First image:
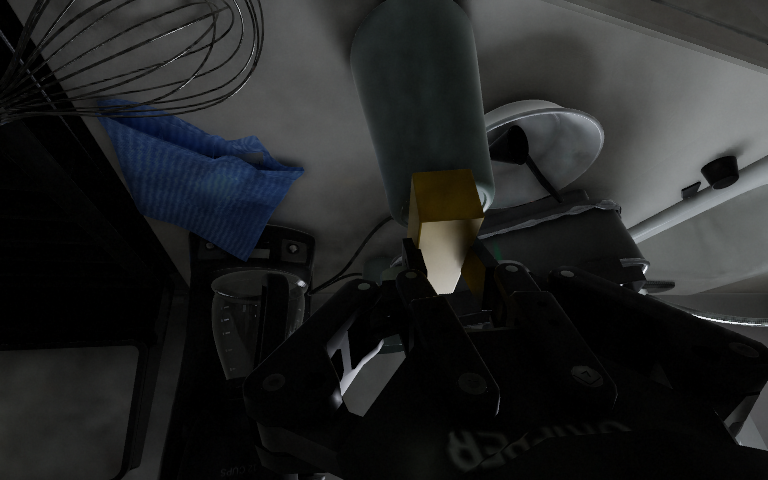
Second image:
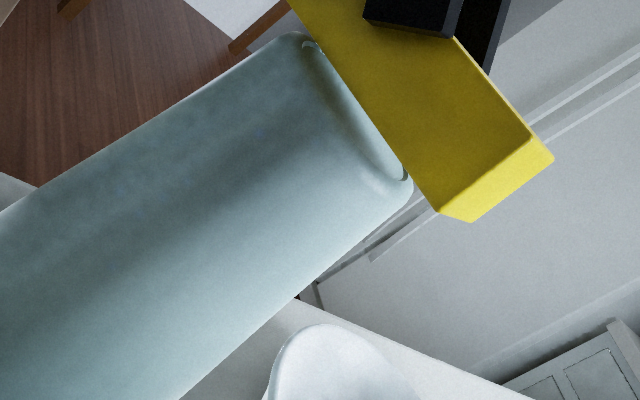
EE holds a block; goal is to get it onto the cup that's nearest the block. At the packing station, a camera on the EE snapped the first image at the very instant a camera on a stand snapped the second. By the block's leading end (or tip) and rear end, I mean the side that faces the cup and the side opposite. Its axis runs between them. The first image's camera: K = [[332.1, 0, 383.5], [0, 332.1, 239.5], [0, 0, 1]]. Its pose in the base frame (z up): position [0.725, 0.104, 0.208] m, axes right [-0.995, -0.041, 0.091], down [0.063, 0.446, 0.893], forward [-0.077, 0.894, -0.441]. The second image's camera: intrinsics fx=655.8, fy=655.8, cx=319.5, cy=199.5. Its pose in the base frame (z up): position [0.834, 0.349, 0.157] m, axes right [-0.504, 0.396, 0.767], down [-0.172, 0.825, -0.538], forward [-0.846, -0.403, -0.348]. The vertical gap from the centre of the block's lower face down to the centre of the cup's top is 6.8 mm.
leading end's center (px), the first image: [432, 221]
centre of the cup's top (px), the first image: [442, 207]
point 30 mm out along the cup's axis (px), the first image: [452, 257]
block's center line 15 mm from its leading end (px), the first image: [436, 245]
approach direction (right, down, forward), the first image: [-0.09, -0.89, 0.44]
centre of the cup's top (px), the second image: [354, 112]
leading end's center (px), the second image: [367, 98]
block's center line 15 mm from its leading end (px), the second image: [410, 60]
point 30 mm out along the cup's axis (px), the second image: [443, 46]
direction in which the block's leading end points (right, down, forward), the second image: [-0.72, 0.61, 0.32]
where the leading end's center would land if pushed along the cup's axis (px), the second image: [347, 113]
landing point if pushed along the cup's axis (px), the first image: [430, 211]
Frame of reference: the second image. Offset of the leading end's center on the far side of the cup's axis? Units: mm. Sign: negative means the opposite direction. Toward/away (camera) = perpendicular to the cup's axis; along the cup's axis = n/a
-7
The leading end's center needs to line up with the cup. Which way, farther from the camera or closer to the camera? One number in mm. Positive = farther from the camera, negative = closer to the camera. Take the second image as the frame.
7
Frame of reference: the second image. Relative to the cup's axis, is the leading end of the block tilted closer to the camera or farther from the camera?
closer
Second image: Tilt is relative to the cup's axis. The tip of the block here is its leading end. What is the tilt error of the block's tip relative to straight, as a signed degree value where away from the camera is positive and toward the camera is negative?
-1.8°
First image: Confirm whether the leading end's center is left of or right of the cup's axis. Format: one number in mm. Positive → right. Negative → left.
-7
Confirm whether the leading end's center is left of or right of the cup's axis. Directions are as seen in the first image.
left
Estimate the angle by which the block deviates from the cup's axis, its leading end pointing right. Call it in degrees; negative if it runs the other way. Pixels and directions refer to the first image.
-0.6
